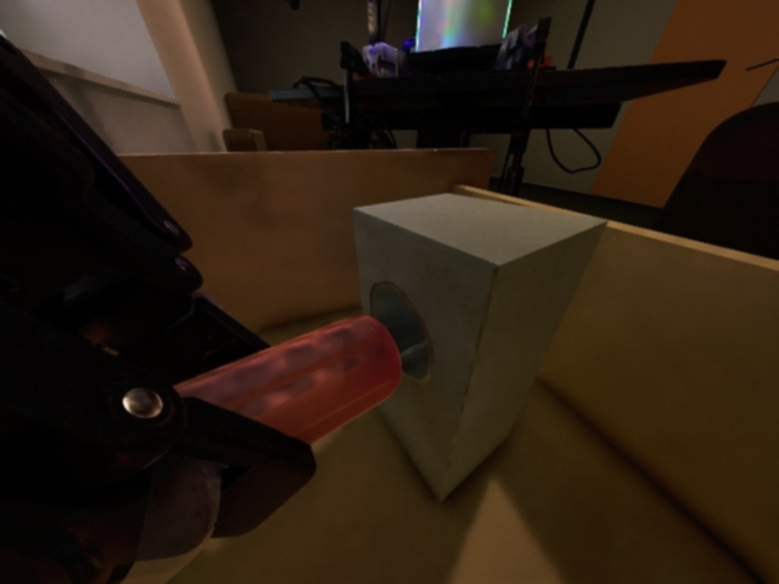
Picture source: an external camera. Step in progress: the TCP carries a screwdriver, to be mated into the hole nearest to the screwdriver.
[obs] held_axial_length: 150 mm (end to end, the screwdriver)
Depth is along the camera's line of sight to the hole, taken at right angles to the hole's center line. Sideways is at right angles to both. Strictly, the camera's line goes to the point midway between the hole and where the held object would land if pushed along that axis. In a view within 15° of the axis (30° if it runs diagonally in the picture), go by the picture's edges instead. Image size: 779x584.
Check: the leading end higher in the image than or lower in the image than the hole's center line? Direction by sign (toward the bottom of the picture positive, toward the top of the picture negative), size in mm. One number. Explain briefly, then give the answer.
Leading end at (389, 345), hole at (396, 332)
Gap along the axis ≈ 3.4 mm
Pushed straight in, it lands at (397, 341)
Its miss has a component of 8.1 px toward the bottom of the picture
Scale that way ≈ 2.88 px/mm
Offset = 8.1 / 2.88 = 2.8 mm
Answer: 2.8
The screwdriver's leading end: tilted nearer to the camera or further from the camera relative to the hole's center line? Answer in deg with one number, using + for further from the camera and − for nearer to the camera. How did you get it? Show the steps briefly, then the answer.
If it were straight, the screwdriver would be seen about 68° from end-on
It's seen about 70° from end-on
Its back end leans 70 - 68 = 2° further from the camera, so its leading end points nearer to the camera
Answer: -2
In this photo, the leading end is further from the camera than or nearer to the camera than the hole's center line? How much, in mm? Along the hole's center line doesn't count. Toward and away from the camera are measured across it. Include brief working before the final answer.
Leading end at (389, 345), hole at (396, 332)
Gap along the axis ≈ 3.4 mm
Pushed straight in, it lands at (397, 341)
Its miss has a component of 3.2 px further from the camera
Scale that way ≈ 1.17 px/mm
Offset = 3.2 / 1.17 = 2.7 mm
Answer: 2.7 mm further
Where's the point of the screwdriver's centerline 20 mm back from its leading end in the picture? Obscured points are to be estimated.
(335, 372)
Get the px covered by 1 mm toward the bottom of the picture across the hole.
2.9
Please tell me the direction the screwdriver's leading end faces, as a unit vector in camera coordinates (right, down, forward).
[0.84, -0.31, 0.43]
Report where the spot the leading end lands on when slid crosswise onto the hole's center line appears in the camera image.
(388, 336)
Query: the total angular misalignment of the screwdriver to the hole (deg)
1
